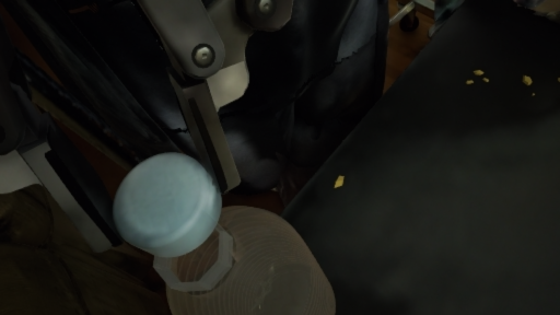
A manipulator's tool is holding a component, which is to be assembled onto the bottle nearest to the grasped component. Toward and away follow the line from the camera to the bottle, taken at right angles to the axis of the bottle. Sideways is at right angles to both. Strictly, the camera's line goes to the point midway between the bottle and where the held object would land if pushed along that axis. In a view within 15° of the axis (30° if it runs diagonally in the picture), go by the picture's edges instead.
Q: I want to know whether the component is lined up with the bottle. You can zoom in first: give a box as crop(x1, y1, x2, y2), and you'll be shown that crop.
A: crop(40, 65, 290, 315)
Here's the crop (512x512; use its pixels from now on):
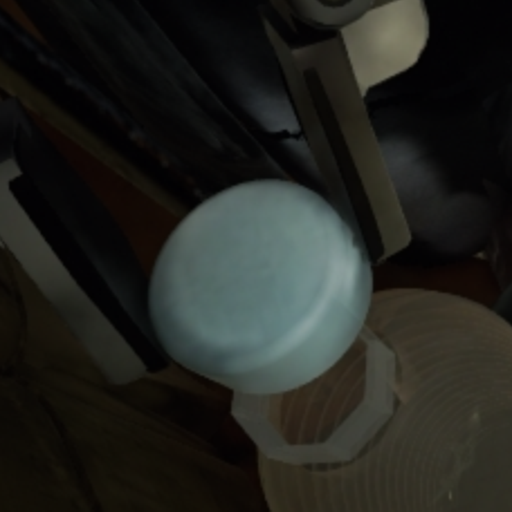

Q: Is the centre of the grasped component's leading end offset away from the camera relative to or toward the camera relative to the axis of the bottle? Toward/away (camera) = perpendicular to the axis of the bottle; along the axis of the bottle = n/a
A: Away

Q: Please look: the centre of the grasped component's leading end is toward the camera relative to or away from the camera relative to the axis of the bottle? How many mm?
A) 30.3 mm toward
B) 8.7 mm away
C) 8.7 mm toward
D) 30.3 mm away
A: B

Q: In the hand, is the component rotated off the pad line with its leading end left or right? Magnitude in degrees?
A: Right, 12°
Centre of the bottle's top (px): [303, 375]
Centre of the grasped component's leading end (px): [281, 298]
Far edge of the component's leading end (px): [216, 257]
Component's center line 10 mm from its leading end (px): [250, 274]
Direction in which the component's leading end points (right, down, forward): [0.20, 0.47, 0.86]
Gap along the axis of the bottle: 4.1 mm
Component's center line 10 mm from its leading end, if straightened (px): [249, 275]
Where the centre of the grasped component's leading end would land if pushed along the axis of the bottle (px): [292, 307]
